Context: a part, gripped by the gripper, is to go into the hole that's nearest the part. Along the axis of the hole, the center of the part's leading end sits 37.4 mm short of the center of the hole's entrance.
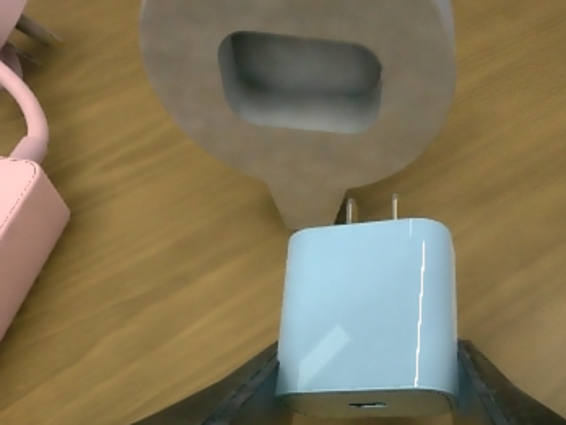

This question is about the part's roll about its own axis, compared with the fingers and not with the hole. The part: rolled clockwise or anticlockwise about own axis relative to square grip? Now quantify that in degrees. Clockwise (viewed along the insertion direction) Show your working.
Across its leading end, its midline runs from (350, 202) to (399, 196)
Square in the fingers, that would run from (349, 199) to (400, 199)
So it's rolled about 11° anticlockwise
Final answer: Anticlockwise, 11°

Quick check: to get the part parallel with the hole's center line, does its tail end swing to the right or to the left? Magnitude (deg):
Left, 1°

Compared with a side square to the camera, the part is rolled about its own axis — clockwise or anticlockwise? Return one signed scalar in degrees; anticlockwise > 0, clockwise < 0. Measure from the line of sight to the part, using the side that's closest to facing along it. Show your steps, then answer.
Across its leading end, its midline runs from (350, 202) to (399, 196)
Square to the camera, that would run from (349, 198) to (400, 200)
So it's rolled about 15° anticlockwise
Final answer: 15

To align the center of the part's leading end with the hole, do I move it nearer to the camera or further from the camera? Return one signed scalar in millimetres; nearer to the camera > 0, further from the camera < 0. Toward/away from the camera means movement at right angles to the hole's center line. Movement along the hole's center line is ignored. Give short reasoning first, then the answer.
Leading end at (374, 199), hole at (302, 86)
Gap along the axis ≈ 37.4 mm
Pushed straight in, it lands at (379, 108)
Its miss has a component of 9.9 px further from the camera
Scale that way ≈ 2.68 px/mm
Offset = 9.9 / 2.68 = 3.7 mm
Final answer: 3.7

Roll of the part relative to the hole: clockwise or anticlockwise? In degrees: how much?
Anticlockwise, 18°

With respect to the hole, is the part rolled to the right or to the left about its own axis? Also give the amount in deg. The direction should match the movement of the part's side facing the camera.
Left, 18°

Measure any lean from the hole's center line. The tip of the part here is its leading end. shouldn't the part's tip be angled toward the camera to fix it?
no

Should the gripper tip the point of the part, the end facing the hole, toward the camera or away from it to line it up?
Away from it

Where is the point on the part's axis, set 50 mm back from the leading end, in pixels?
(368, 371)

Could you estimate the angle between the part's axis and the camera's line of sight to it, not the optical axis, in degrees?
56°

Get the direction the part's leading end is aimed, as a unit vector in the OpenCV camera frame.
[0.02, -0.92, 0.38]

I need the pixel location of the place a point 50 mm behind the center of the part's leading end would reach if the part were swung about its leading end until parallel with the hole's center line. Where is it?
(367, 362)
